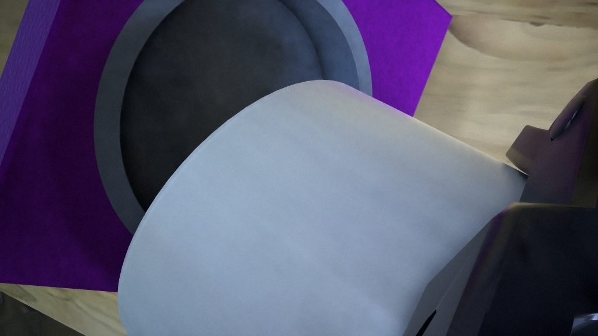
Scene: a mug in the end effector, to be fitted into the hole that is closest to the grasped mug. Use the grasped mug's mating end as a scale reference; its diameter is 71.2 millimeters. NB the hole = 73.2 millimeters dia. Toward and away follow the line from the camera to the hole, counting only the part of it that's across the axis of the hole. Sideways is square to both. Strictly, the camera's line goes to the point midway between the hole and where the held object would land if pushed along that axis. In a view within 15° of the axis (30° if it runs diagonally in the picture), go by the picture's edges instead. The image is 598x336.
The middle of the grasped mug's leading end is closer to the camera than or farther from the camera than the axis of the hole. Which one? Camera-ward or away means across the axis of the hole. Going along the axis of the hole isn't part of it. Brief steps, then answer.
Leading end at (259,218), hole at (260,126)
Gap along the axis ≈ 23.1 mm
Pushed straight in, it lands at (211,187)
Its miss has a component of 17.1 px closer to the camera
Scale that way ≈ 3.22 px/mm
Offset = 17.1 / 3.22 = 5.3 mm
=> Closer

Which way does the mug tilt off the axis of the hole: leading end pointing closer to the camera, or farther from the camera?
Closer

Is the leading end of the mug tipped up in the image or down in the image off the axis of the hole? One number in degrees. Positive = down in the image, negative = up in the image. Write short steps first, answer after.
Leading end at (259,218)
30 mm back along its center line: (365,312)
If it were straight, that would be at (355,279)
The difference has a component of 33.4 px down in the image
At about 5.58 px/mm, that's 33.4 / 5.58 = 6.0 mm
Its back end leans asin(6.0 / 30) = 12° that way, so its leading end points up in the image
=> -12

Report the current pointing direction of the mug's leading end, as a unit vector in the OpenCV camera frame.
[-0.70, -0.54, 0.46]

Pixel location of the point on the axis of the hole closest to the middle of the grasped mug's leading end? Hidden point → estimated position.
(315,145)

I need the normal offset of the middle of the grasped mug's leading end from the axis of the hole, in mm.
20.8
